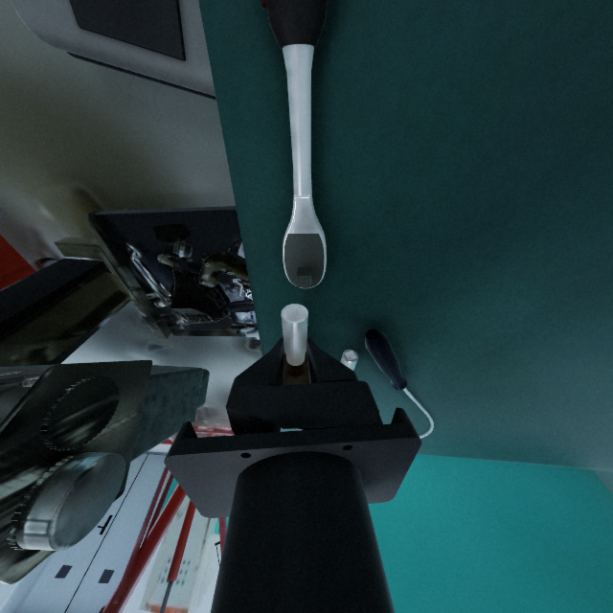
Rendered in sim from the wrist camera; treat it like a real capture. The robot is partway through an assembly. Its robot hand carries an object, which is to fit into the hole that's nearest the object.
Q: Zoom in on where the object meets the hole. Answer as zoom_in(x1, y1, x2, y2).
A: zoom_in(250, 290, 350, 390)
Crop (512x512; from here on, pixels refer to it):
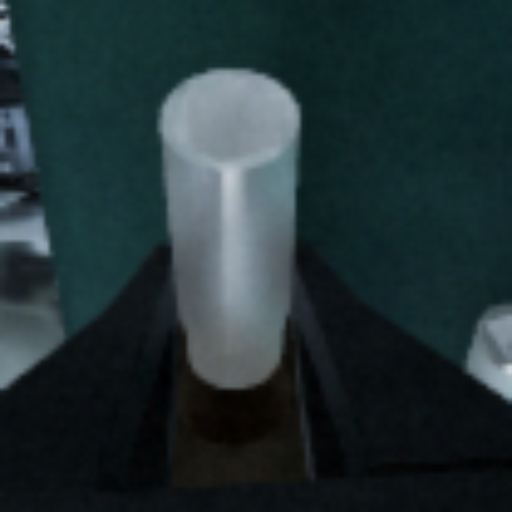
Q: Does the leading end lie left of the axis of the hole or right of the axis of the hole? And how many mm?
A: right, 0.4 mm
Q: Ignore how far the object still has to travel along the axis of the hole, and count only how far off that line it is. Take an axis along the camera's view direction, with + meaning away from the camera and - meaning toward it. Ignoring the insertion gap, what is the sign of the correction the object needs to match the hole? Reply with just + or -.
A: -
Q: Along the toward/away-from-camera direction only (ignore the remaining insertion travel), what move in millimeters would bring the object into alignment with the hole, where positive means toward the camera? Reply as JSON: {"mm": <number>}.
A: {"mm": 8.3}
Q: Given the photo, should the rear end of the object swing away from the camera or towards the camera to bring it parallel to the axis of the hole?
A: away
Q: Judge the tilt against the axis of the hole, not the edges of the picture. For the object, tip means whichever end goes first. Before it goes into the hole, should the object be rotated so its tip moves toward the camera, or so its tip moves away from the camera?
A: It should be rotated so its tip moves toward the camera.
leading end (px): x=235, y=349
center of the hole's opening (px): x=233, y=391
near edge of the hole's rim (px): x=234, y=445
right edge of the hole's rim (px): x=292, y=389
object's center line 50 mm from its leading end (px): x=231, y=179
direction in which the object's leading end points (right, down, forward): [-0.03, 0.71, 0.70]
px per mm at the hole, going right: 5.4
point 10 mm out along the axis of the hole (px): x=233, y=360
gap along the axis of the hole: 1.0 mm
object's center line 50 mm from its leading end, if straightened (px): x=232, y=169
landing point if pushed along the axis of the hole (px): x=235, y=352
